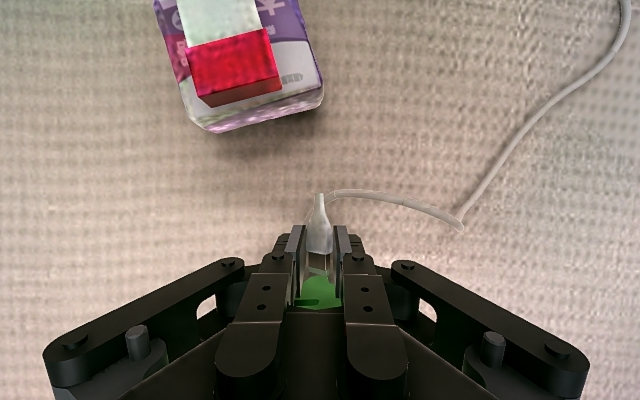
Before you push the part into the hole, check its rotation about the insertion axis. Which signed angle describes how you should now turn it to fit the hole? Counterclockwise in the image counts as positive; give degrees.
+29°
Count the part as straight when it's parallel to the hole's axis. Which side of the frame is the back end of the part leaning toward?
Right
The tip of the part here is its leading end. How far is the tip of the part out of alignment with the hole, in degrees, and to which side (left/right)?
6 degrees, left
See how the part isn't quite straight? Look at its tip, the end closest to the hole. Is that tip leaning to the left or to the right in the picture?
Left
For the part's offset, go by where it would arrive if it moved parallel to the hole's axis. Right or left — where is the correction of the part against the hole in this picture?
Left
